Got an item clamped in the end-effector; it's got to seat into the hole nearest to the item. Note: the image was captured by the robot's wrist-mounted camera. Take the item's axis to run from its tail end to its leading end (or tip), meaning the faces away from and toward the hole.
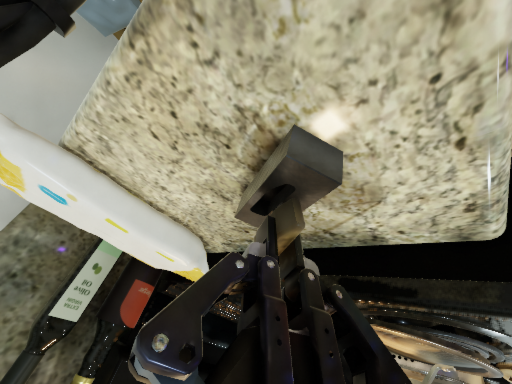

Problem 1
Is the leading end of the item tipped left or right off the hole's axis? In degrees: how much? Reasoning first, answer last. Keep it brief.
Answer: Leading end at (275, 219)
10 mm back along its center line: (275, 228)
If it were straight, that would be at (272, 230)
The difference has a component of 2.6 px right
At about 1.3 px/mm, that's 2.6 / 1.3 = 2.0 mm
Its tail end leans asin(2.0 / 10) = 12° that way, so its leading end points left
So: 12° left

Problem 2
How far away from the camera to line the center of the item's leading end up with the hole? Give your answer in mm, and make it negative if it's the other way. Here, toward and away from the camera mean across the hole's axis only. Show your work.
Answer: Leading end at (275, 219), hole at (270, 200)
Gap along the axis ≈ 11.1 mm
Pushed straight in, it lands at (277, 208)
Its miss has a component of 5.4 px away from the camera
Scale that way ≈ 0.66 px/mm
Offset = 5.4 / 0.66 = 8.2 mm
So: -8.2

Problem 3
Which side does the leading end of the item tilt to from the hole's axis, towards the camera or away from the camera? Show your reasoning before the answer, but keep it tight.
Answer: If it were straight, the item would be seen about 61° from end-on
It's seen about 45° from end-on
Its tail end leans 61 - 45 = 16° towards the camera, so its leading end points away from the camera
So: Away
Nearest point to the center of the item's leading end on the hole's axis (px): (267, 212)
